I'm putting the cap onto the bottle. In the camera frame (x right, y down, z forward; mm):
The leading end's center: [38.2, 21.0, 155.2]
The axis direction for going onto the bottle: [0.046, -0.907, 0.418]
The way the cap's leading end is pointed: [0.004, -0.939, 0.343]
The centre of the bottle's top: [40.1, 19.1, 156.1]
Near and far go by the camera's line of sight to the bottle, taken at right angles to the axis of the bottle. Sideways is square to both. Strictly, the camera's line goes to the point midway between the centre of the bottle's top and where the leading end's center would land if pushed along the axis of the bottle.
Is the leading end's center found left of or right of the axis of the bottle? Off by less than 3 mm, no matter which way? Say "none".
none

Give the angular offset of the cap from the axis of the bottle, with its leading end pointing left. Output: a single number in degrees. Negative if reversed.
+1

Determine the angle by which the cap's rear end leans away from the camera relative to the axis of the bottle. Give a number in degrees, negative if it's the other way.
+5

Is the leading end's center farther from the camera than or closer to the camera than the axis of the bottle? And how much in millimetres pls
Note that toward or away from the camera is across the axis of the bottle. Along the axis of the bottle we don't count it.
closer, 0.5 mm
